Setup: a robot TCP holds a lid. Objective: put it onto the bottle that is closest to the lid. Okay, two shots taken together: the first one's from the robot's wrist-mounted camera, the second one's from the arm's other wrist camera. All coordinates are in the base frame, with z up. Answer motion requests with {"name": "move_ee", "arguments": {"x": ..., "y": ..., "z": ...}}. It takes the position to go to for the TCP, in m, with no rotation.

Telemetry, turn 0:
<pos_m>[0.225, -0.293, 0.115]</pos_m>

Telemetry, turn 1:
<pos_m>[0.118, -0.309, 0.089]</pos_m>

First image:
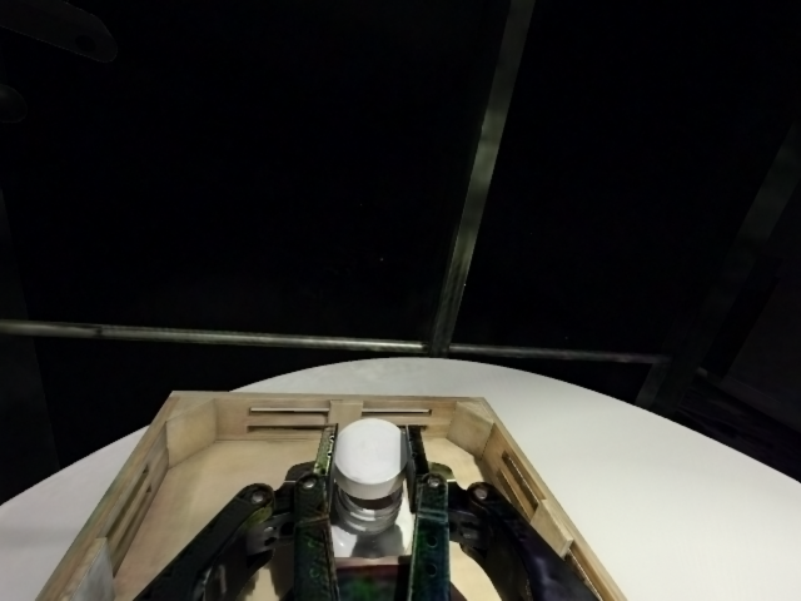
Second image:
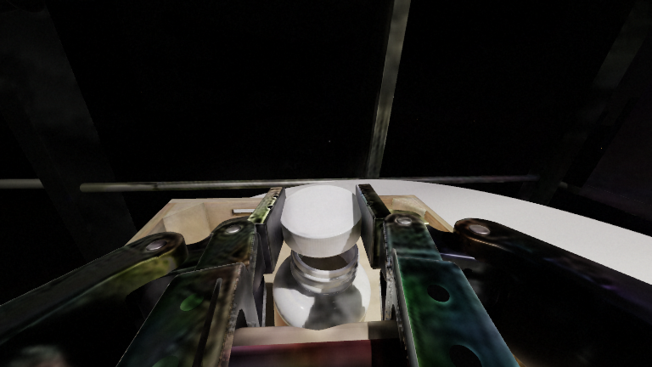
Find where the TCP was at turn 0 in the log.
[0.225, -0.293, 0.115]
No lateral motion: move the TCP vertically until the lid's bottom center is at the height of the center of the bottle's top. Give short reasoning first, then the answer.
Now at [0.118, -0.309, 0.089]
Move by [0.000, 0.000, -0.013]
x: 0.118 + 0.000 = 0.118
y: -0.309 + 0.000 = -0.309
z: 0.089 - 0.013 = 0.076
=> {"name": "move_ee", "arguments": {"x": 0.118, "y": -0.309, "z": 0.076}}
